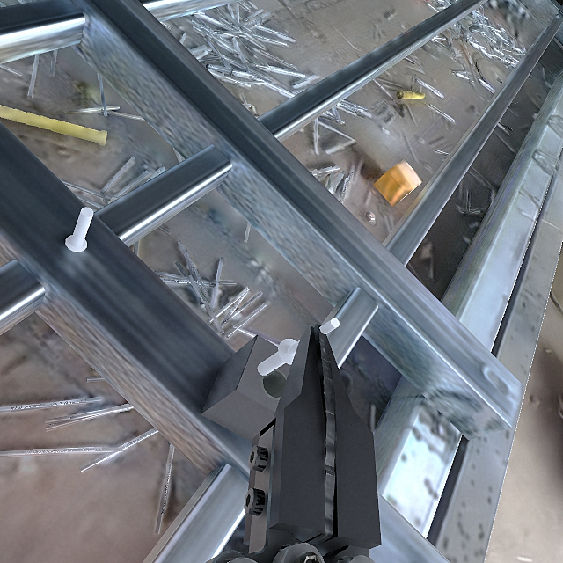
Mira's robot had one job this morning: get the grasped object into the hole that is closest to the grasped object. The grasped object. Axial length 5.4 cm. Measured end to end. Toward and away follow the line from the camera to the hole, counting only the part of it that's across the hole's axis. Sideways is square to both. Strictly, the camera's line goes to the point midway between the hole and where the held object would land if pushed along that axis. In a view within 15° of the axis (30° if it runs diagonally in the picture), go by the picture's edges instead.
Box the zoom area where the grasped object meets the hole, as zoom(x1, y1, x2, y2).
zoom(200, 300, 330, 430)
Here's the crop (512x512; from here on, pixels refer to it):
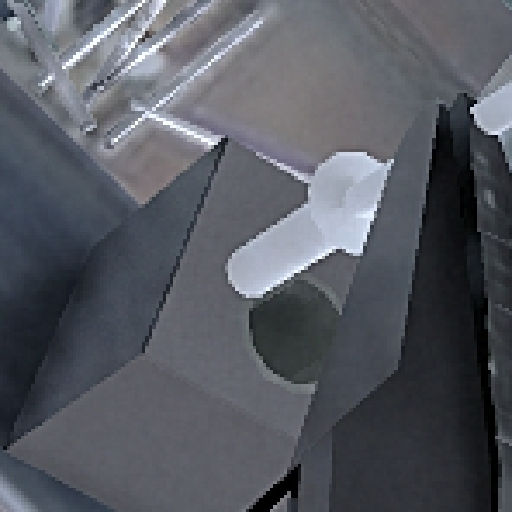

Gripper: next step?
Swing the grasped object's back end 8° away from the camera, pivoting on its leading end. Shift the grasped object 7.2 mm down in the image and 7.4 mm away from the camera. Then slide it straight in.

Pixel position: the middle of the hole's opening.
(297, 330)

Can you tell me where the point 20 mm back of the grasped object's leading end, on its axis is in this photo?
(336, 215)

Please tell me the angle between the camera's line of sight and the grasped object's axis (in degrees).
26

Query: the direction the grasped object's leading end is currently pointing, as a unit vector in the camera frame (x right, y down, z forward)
[-0.40, 0.39, 0.83]

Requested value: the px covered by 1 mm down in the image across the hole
10.1

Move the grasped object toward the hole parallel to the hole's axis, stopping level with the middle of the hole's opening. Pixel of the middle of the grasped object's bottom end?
(205, 303)
